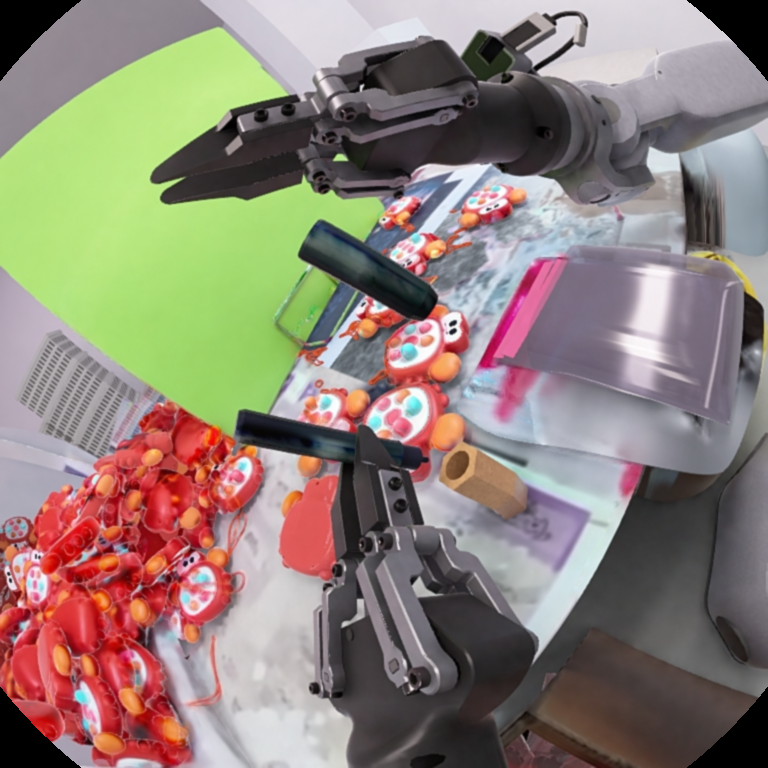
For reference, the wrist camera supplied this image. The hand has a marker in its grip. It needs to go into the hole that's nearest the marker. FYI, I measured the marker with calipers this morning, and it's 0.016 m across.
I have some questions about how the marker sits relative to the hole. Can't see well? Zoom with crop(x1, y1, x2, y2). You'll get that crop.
crop(310, 350, 520, 560)
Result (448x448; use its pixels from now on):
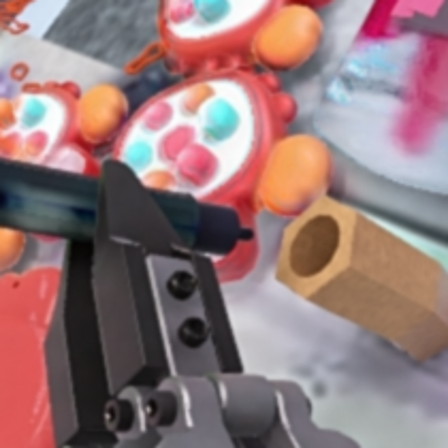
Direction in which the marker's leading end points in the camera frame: [0.87, 0.24, 0.44]
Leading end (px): (253, 235)

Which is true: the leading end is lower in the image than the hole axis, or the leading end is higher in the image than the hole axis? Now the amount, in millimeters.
5.2 mm lower

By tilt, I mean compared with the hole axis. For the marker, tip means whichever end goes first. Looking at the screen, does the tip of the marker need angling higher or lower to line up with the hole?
Lower
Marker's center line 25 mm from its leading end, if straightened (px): (178, 194)
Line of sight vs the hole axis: 50°
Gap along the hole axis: 19.2 mm
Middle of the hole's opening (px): (314, 245)
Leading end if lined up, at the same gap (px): (264, 217)
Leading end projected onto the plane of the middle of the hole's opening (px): (303, 261)
